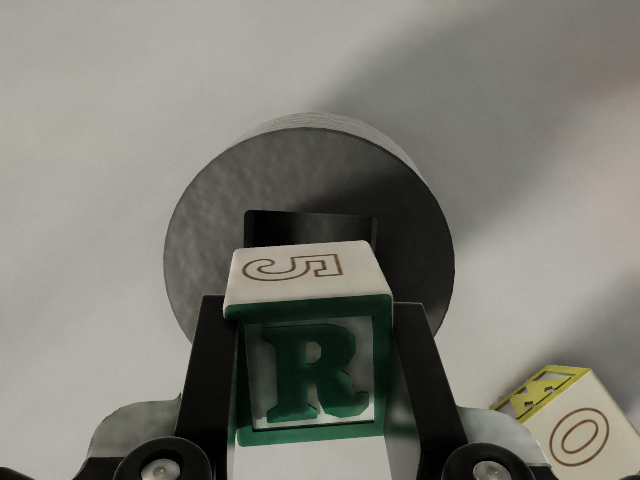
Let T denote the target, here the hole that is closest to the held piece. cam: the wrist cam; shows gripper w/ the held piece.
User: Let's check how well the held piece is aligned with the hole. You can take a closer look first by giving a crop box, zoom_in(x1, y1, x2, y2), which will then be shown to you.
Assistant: zoom_in(150, 150, 440, 440)
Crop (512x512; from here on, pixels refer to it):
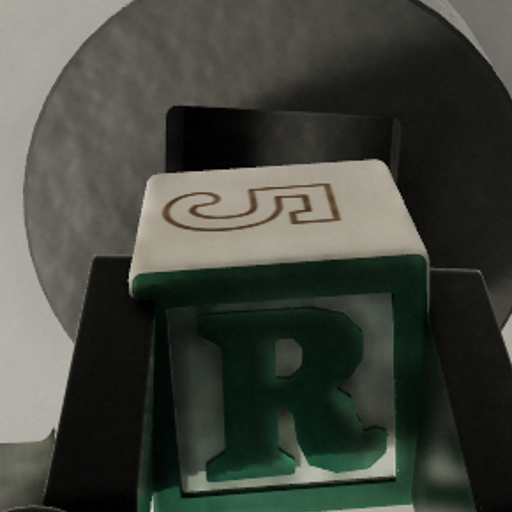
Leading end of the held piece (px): (272, 274)
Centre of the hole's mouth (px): (278, 220)
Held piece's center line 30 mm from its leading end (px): (283, 391)
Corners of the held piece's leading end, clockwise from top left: (144, 172), (386, 156), (391, 368), (165, 385)
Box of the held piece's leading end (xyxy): [144, 156, 391, 385]
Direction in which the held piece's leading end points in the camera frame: [-0.06, -0.31, 0.95]

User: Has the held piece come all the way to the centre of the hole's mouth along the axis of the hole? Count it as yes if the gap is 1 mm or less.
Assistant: No
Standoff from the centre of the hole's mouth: 11 mm
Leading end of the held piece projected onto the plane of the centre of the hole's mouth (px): (277, 242)

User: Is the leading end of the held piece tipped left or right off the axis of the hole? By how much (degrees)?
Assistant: Left, 6°

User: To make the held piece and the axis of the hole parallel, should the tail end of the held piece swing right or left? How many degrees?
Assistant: Left, 6°

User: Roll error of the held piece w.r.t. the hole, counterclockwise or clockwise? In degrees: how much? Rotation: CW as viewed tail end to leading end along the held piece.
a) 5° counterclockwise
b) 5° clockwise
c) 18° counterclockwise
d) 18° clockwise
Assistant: a

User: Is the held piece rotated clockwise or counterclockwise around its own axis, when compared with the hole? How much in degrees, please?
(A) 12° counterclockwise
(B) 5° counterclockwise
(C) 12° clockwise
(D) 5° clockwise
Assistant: B

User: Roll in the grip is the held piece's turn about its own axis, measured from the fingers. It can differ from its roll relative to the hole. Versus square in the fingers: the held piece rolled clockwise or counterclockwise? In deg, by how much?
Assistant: Counterclockwise, 6°

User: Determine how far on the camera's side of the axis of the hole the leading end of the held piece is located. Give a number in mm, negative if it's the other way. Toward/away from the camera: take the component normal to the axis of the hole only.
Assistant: -3
